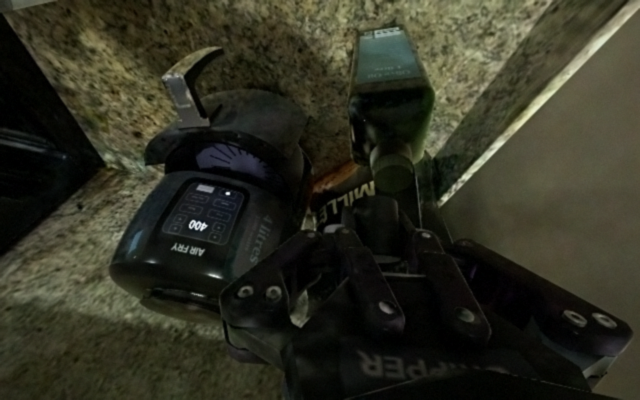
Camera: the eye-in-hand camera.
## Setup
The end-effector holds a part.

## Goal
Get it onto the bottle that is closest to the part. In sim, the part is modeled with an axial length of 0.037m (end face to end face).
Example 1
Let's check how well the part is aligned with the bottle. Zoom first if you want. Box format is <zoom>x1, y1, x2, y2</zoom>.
<zoom>310, 140, 480, 310</zoom>
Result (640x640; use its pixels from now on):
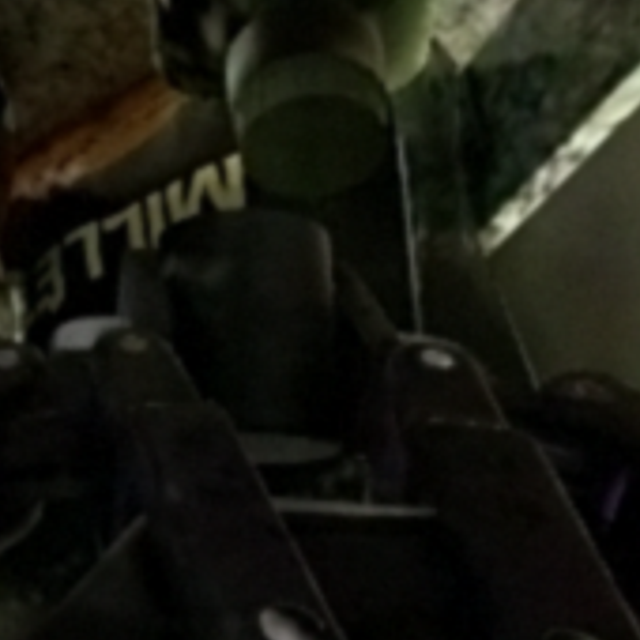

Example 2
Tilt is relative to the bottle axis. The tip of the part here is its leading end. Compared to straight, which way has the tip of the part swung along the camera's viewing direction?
Toward the camera

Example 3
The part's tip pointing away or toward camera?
toward

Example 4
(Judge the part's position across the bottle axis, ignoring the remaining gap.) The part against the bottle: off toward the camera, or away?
away
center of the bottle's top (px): (311, 149)
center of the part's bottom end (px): (240, 243)
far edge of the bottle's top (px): (313, 198)
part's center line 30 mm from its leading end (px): (245, 405)
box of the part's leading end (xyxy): [156, 208, 327, 273]
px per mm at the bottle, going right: 5.4
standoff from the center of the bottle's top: 21 mm
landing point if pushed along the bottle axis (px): (238, 165)
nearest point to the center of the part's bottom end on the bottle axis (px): (320, 228)
